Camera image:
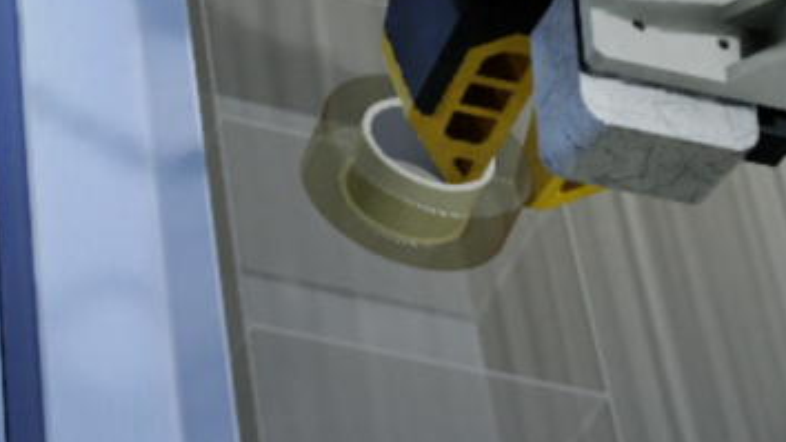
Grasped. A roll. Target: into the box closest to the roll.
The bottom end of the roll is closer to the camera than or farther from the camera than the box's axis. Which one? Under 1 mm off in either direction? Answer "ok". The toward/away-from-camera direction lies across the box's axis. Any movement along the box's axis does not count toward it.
farther
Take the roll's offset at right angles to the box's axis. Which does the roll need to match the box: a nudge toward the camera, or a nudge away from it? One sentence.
It needs a nudge toward the camera.
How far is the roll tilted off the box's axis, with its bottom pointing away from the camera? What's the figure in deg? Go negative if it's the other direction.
-3
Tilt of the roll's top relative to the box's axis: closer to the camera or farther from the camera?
farther
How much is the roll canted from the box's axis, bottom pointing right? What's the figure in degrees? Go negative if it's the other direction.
5
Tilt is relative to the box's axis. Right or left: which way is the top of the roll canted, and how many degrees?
Left, 5 degrees
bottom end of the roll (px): (403, 198)
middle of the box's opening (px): (412, 254)
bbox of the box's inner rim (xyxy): [219, 117, 607, 393]
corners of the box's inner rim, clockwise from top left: (219, 117), (560, 195), (607, 393), (247, 321)
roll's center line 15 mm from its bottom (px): (425, 151)
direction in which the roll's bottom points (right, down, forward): [-0.38, 0.77, 0.51]
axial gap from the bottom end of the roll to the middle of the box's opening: 7.5 mm
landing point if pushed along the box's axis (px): (391, 219)
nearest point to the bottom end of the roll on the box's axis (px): (425, 233)
